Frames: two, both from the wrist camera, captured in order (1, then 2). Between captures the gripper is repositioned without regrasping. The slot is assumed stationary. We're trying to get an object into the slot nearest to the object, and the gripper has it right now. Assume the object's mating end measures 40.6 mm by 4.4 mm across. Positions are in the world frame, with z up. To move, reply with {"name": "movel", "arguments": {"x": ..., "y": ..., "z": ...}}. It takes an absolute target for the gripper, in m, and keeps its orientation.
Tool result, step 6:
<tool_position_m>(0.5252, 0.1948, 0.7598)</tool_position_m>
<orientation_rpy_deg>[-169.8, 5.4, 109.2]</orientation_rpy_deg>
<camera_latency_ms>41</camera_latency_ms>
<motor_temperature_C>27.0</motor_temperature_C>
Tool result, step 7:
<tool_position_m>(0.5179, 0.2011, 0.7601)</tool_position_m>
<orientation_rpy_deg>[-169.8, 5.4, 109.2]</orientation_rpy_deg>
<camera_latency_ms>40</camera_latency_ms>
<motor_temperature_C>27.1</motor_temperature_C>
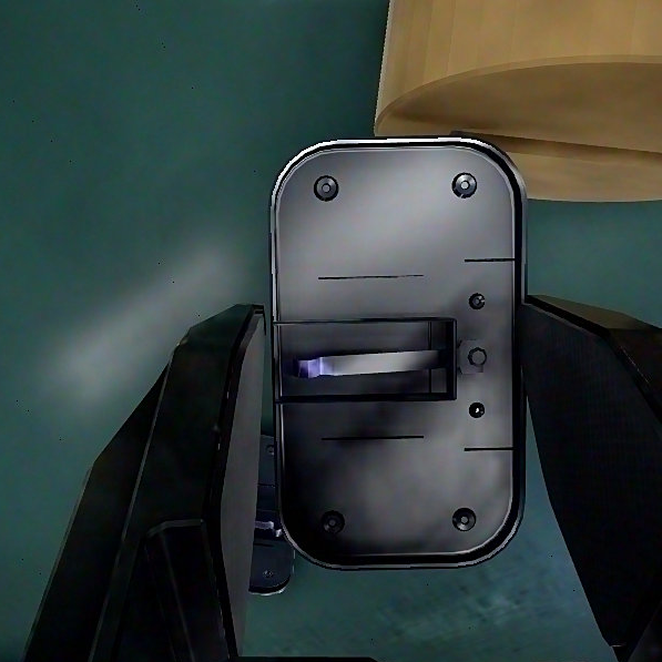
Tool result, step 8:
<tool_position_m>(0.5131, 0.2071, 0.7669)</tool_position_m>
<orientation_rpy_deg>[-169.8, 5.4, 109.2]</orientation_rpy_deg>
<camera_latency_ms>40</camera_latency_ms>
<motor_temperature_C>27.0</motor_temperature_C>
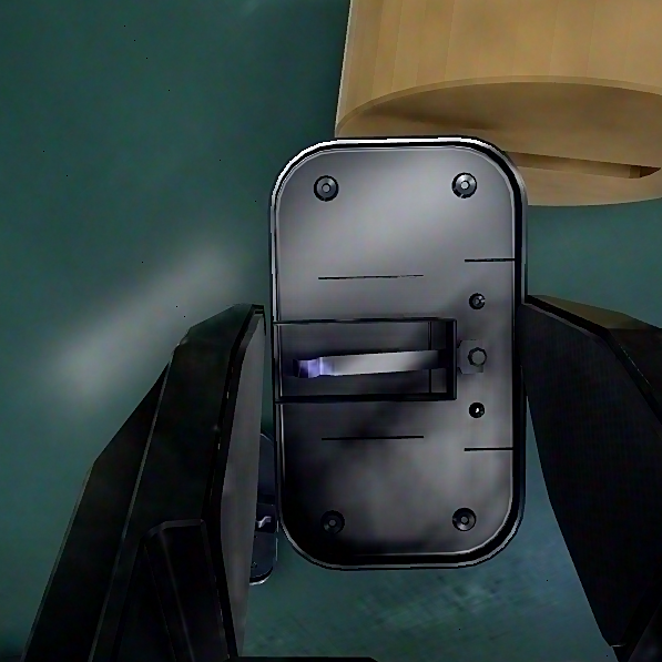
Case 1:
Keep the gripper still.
{"name": "movel", "arguments": {"x": 0.5131, "y": 0.2071, "z": 0.7669}}
